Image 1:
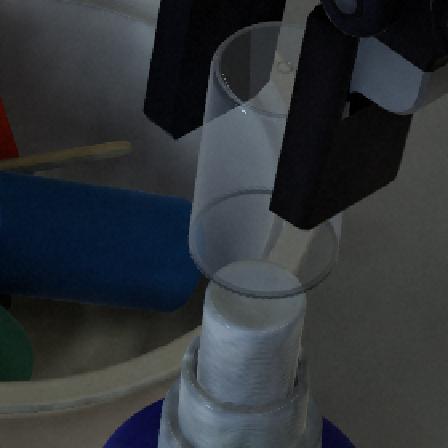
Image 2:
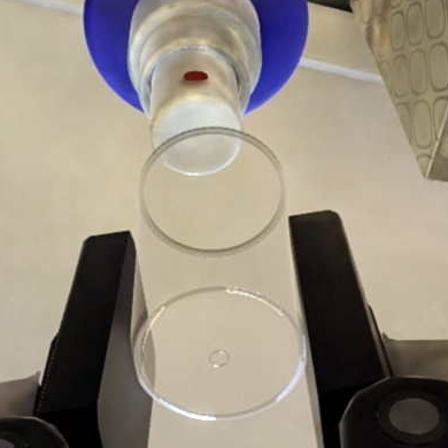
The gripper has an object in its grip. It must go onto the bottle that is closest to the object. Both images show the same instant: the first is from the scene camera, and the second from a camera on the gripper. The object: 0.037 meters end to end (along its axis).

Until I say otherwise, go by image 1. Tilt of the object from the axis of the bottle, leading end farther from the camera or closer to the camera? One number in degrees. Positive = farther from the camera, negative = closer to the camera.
0
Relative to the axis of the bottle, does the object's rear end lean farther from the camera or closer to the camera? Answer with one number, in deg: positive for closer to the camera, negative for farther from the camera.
0
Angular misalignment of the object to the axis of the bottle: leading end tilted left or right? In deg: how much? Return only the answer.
0°
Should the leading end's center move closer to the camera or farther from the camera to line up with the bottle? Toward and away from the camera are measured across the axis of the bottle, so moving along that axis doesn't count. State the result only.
farther
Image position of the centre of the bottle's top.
(256, 293)
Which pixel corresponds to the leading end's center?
(263, 243)
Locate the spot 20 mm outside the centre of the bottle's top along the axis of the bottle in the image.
(265, 205)
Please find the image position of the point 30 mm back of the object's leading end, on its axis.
(280, 101)
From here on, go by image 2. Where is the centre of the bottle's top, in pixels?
(196, 136)
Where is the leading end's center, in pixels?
(212, 192)
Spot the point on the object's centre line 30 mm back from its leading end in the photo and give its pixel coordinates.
(217, 319)
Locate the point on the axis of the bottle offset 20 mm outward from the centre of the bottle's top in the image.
(196, 199)
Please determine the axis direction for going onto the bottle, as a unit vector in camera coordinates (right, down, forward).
[0.00, -0.44, 0.90]
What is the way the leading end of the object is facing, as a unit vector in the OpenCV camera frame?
[-0.01, -0.44, 0.90]
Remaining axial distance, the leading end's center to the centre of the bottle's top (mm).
15 mm
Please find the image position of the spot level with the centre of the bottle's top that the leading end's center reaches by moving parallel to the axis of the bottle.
(211, 146)
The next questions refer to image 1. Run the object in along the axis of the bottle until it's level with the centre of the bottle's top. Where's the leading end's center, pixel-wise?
(256, 308)
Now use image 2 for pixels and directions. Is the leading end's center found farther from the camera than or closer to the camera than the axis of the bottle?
farther
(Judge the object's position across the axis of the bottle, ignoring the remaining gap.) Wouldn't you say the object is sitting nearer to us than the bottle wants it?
No
